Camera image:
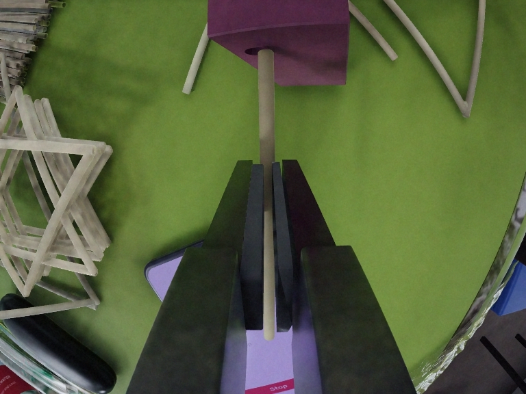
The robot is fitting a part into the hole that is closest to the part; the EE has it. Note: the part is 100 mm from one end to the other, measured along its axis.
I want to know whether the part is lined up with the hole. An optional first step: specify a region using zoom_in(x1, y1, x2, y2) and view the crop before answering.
zoom_in(180, 0, 370, 190)
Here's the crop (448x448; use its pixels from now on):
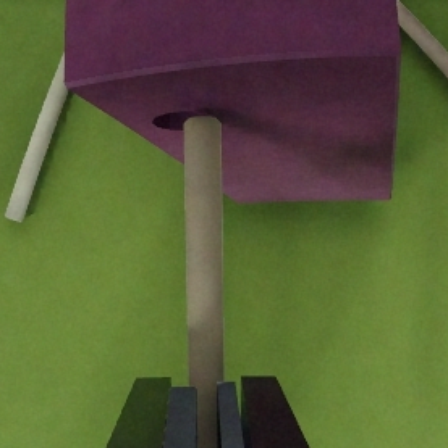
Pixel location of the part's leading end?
[202, 119]
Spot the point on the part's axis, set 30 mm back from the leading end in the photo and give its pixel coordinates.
[206, 374]
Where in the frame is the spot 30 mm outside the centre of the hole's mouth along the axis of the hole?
[190, 364]
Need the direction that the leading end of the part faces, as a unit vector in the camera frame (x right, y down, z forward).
[-0.02, -0.95, -0.32]
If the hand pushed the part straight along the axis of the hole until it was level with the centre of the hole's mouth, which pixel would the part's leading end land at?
[201, 109]
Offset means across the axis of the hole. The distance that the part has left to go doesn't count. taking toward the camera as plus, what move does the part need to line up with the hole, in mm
-4.7 mm
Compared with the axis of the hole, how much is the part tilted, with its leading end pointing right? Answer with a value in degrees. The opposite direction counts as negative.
0.2
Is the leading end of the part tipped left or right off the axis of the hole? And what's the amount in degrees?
right, 0.2°
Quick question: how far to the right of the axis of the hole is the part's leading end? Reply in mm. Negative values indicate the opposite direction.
1.9
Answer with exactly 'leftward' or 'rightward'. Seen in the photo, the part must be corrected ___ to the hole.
leftward
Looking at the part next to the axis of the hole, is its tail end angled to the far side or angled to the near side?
far side
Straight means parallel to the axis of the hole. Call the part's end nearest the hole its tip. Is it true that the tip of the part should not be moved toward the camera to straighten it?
Yes
